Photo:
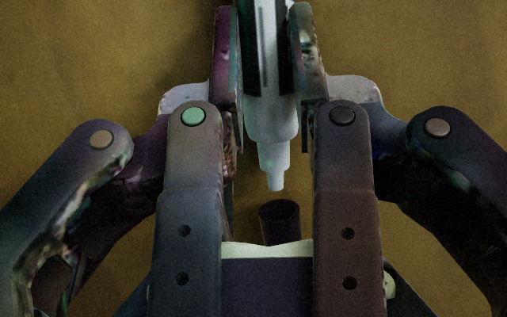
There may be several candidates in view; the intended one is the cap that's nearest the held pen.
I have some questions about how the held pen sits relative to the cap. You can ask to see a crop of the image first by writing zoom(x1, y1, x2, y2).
zoom(200, 80, 370, 250)
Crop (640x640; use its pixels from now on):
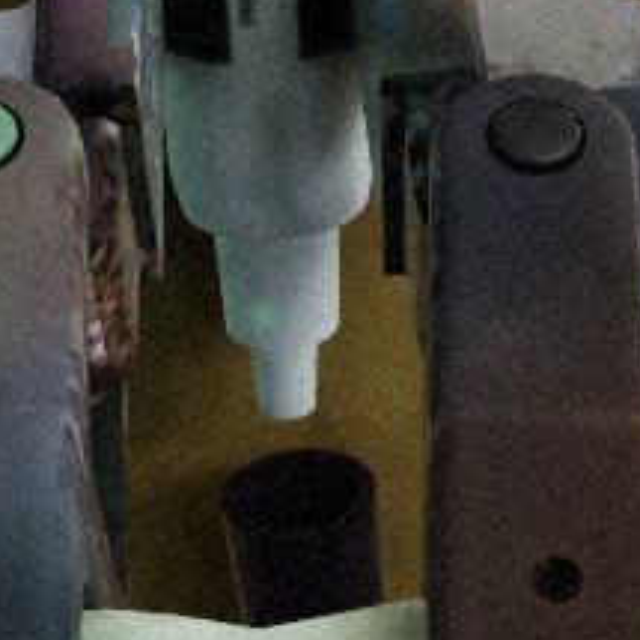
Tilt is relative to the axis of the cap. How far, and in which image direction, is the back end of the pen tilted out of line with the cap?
3.7° to the right
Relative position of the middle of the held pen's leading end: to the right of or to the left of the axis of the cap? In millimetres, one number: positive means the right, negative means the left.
0.2
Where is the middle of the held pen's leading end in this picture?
[287, 404]
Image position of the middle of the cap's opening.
[297, 491]
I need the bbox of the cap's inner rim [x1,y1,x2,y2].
[234, 456, 360, 529]
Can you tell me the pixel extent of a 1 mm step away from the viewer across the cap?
6.2
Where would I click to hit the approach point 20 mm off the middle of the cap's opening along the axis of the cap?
[270, 300]
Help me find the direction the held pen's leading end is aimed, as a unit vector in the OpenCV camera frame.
[0.07, 0.88, 0.48]
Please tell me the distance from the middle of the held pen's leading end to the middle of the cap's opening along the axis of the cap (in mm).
9.4
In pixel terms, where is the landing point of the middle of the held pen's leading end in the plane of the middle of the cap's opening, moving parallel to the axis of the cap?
[299, 492]
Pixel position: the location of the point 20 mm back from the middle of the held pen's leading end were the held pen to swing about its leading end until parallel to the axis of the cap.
[259, 202]
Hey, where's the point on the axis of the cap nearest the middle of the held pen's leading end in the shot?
[285, 404]
